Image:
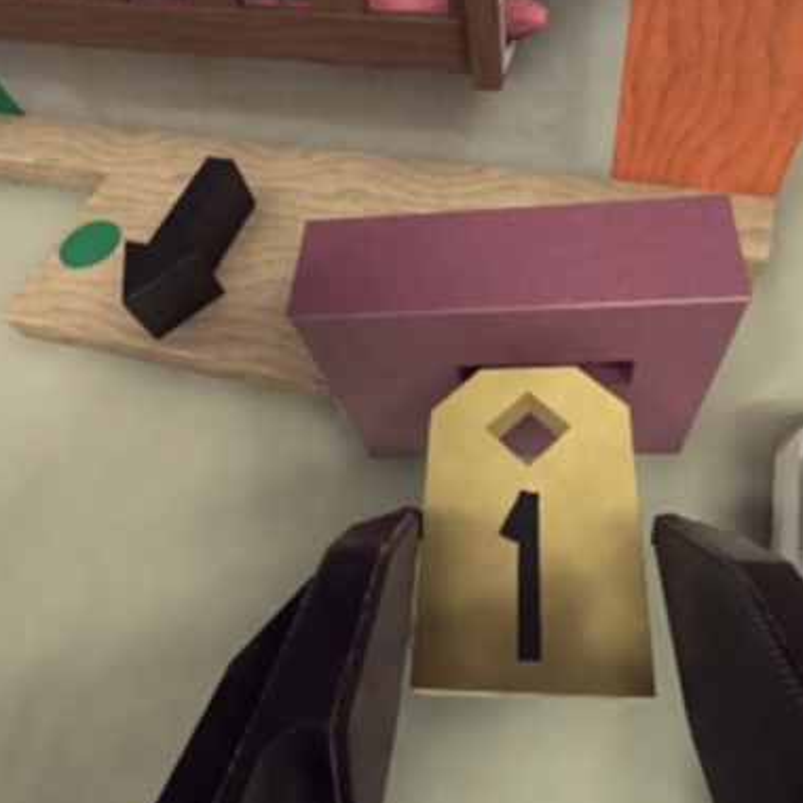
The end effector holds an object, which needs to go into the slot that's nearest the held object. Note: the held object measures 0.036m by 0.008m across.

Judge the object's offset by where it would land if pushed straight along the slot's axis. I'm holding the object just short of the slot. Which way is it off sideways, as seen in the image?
Left.

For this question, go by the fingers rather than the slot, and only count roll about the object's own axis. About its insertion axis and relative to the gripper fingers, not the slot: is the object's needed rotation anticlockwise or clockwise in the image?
clockwise

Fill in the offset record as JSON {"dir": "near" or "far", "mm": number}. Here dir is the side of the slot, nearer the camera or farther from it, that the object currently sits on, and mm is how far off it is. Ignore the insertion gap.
{"dir": "near", "mm": 10.6}

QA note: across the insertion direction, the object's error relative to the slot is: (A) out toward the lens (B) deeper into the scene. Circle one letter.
A

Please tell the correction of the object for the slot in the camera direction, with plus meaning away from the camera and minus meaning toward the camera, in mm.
+10.6 mm
